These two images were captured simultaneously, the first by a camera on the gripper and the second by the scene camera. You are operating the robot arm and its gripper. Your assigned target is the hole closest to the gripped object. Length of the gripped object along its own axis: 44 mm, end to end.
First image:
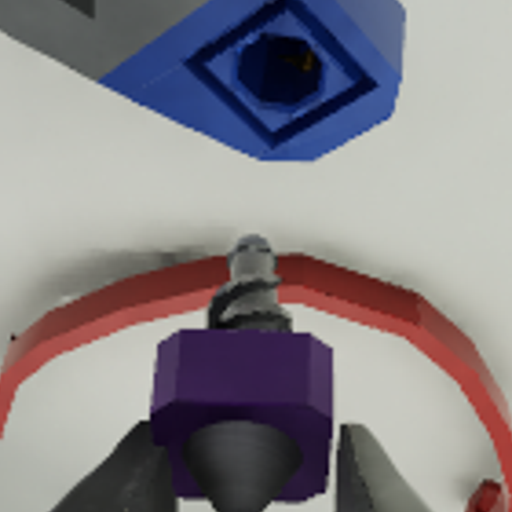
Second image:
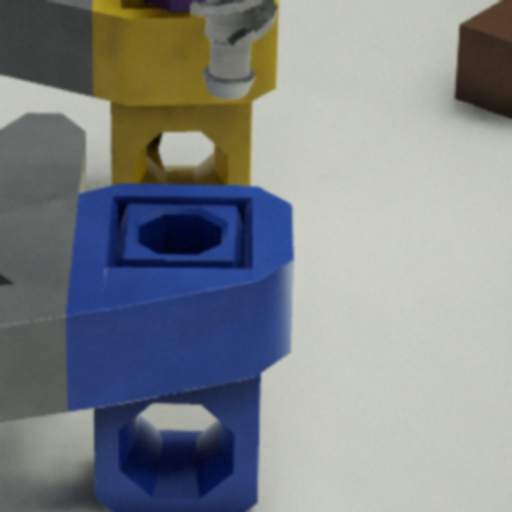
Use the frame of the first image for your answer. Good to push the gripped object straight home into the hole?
No. Swing the gripped object's rear end 4 deg to the left, pivoting on its leading end. Shift the gripped object 9 mm toward the viewer. Then push it straight in.
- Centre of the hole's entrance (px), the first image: [278, 74]
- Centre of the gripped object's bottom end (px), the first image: [253, 246]
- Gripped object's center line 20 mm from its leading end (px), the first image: [246, 362]
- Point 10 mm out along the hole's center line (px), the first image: [271, 120]
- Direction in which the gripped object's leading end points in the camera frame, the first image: [0.04, -0.79, 0.61]
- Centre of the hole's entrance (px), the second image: [179, 230]
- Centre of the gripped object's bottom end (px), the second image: [227, 93]
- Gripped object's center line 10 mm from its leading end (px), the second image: [232, 23]
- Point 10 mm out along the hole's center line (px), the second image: [180, 168]
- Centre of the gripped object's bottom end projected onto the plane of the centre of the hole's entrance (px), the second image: [224, 254]
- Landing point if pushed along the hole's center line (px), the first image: [272, 124]
